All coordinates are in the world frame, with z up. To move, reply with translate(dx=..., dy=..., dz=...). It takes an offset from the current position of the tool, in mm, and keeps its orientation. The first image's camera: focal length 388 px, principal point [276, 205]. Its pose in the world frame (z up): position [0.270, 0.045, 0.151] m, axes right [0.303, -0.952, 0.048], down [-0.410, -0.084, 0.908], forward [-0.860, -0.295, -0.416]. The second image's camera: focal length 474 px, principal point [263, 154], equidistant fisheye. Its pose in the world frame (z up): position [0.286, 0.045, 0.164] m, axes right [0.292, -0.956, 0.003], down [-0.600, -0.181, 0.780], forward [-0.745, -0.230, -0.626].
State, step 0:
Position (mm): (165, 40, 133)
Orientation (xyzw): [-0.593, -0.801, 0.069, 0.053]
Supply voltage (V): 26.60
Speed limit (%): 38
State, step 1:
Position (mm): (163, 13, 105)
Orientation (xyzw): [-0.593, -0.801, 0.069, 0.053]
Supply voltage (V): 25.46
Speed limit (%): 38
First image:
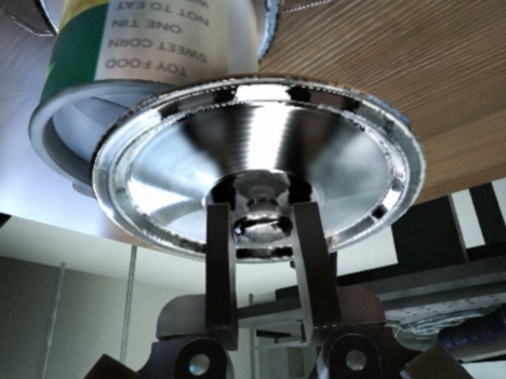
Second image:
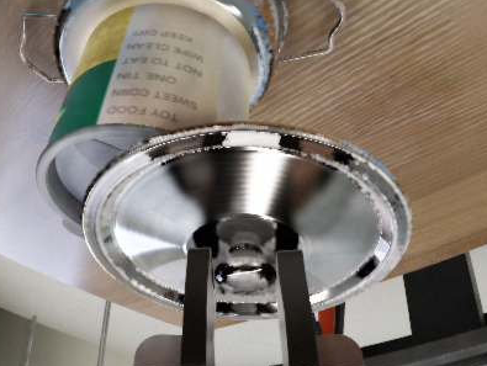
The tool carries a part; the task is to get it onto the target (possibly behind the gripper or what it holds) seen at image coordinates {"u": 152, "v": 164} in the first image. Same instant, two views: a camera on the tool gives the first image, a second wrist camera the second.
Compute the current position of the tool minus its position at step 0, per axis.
(-2, -27, -28)
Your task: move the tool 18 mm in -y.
translate(dx=0, dy=-18, dz=0)
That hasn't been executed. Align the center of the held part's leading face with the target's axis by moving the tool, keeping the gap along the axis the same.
translate(dx=-3, dy=34, dz=0)
